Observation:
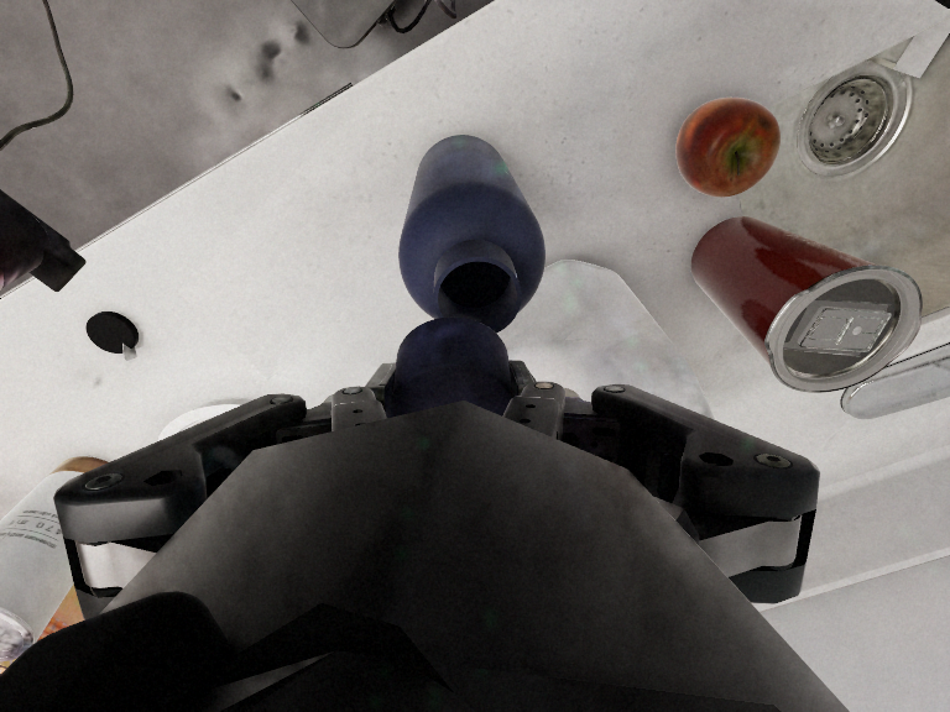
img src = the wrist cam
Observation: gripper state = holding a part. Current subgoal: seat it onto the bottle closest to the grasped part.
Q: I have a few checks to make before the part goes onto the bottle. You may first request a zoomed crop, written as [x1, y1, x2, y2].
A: [360, 210, 600, 450]
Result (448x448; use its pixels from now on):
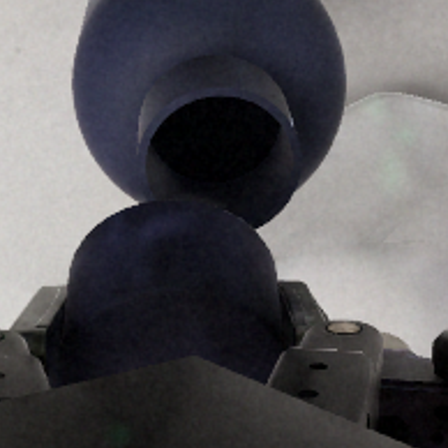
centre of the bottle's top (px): (219, 166)
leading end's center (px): (173, 282)
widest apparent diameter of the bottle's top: 166 px
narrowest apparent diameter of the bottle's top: 150 px
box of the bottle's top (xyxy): [136, 86, 302, 238]
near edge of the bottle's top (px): (215, 86)
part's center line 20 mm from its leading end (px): (173, 350)
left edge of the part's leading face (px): (70, 287)
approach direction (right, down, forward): [-0.05, -0.52, 0.85]
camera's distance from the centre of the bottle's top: 20.1 cm
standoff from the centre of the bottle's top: 24.7 mm
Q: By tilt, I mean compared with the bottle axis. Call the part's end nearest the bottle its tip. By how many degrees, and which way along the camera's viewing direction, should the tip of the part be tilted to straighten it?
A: 8° away from the camera
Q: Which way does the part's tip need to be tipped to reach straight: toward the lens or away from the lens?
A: Away from the lens, by 8°.
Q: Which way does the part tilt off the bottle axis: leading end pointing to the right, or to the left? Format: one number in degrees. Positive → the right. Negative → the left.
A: +1
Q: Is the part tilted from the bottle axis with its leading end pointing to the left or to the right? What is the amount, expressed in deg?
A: right, 1°
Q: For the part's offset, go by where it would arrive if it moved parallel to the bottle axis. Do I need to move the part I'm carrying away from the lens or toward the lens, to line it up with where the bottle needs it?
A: I need to move it toward the lens.
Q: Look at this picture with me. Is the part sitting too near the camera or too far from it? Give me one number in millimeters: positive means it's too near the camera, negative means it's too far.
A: -13.7 mm
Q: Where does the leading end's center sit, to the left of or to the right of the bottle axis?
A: left
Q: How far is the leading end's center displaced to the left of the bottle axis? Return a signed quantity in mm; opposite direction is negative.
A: +11.5
